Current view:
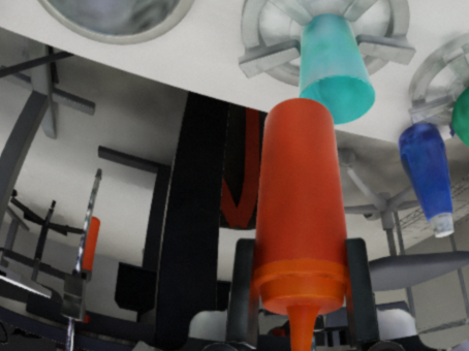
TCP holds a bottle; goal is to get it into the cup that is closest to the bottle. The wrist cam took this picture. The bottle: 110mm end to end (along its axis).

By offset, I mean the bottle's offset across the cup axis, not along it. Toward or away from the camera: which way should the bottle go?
Away from the camera
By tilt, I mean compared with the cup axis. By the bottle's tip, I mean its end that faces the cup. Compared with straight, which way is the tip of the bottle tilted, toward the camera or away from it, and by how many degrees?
Away from the camera, 14°
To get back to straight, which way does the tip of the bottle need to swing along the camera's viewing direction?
Toward the camera
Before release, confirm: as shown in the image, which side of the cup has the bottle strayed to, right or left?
Left
